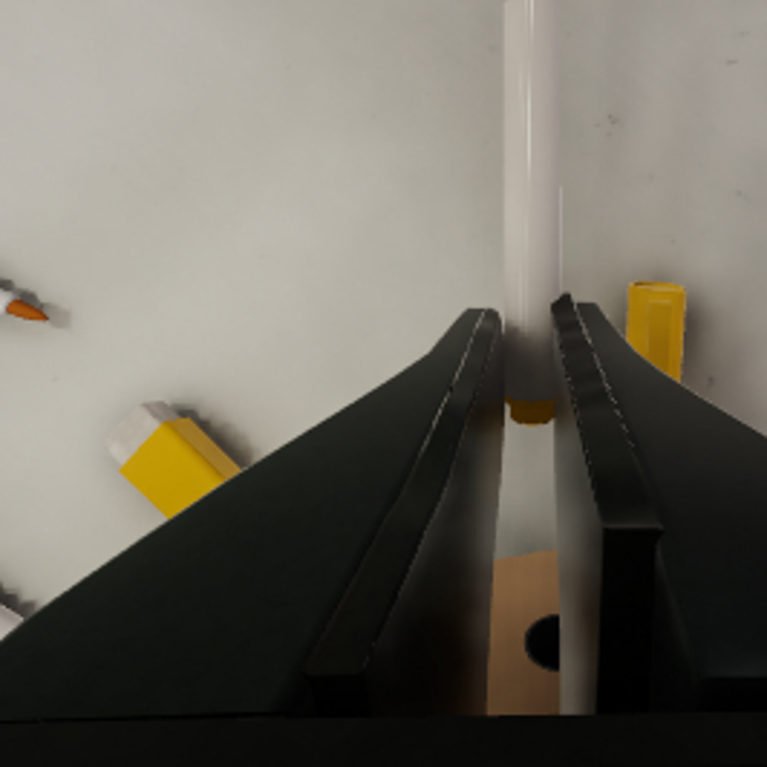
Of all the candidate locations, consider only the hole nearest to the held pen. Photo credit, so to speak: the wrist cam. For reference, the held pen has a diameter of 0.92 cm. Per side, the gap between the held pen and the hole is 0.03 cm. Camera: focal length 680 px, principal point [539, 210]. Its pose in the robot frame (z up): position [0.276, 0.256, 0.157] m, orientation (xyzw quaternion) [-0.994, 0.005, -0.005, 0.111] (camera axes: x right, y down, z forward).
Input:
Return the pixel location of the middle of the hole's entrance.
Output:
[558, 641]
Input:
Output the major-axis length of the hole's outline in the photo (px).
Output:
61
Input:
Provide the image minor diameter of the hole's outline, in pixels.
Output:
51
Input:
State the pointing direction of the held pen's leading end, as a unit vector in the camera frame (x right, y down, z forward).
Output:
[0.00, 1.00, 0.03]
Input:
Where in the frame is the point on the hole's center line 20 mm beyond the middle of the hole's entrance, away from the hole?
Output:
[557, 532]
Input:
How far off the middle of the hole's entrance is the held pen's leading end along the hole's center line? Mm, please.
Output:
34.6 mm
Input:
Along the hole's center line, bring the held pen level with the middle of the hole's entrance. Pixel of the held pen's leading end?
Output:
[536, 601]
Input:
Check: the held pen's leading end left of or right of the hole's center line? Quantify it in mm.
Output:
3.6 mm left
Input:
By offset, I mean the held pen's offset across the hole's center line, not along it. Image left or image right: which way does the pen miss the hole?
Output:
Image left
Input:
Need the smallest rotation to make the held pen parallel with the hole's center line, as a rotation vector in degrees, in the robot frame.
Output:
[11, 0, 1]
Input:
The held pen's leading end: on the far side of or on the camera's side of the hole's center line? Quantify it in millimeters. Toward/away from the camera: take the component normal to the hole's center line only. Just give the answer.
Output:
8.2 mm to the far side
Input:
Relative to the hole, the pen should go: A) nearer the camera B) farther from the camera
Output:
A
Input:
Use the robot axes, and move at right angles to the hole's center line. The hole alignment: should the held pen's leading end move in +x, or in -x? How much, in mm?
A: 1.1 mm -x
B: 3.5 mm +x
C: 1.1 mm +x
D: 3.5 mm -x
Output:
B
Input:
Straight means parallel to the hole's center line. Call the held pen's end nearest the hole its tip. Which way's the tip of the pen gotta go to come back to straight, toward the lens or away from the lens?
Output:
Away
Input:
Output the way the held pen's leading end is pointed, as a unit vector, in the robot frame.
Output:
[-0.01, -0.97, -0.25]
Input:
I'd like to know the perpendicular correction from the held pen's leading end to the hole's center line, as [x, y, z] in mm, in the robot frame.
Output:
[3.5, -3.5, 7.5]
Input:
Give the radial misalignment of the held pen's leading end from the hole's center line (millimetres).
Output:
9.0
